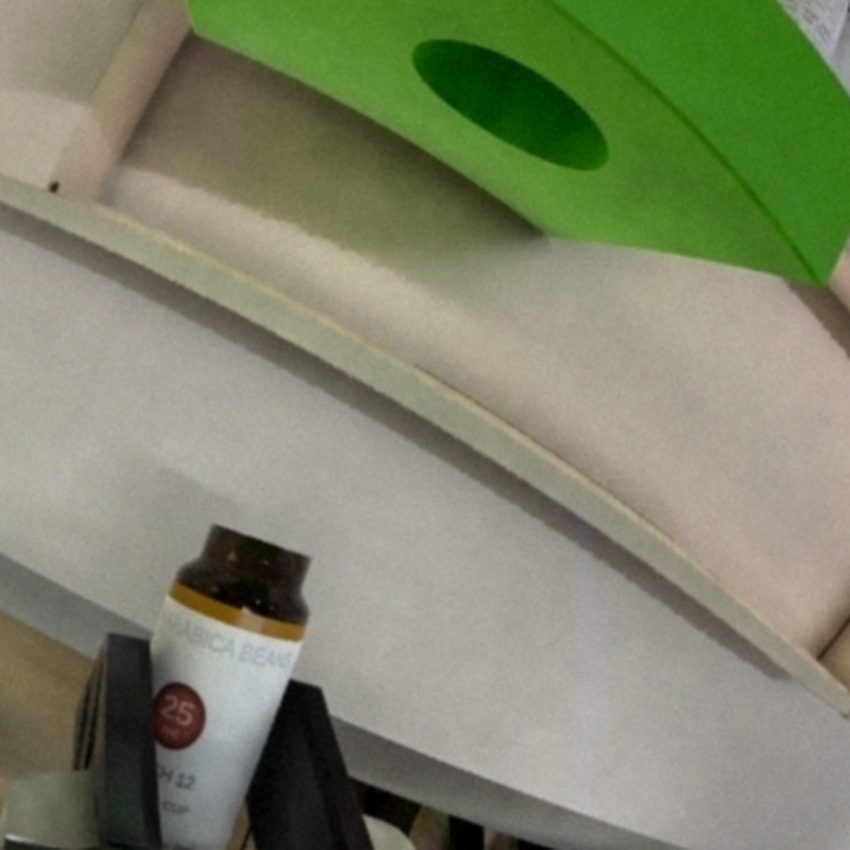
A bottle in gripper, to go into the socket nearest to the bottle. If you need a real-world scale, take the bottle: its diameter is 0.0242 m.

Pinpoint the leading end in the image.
(262, 540)

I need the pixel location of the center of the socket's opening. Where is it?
(509, 107)

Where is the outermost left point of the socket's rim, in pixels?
(411, 55)

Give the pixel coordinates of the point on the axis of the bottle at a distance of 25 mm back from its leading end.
(214, 677)

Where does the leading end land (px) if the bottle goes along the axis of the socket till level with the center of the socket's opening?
(502, 131)

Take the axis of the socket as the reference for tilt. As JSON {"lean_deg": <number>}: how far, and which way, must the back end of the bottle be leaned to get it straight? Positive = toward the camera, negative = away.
{"lean_deg": -25}

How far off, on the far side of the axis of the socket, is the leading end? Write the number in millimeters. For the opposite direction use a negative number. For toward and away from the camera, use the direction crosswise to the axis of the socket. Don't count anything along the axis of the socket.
+11

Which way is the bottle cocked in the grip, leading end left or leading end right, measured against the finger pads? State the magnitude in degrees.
1° right

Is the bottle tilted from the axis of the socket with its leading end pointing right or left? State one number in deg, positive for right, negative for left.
-11

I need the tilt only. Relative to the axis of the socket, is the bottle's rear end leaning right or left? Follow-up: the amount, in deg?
11° right
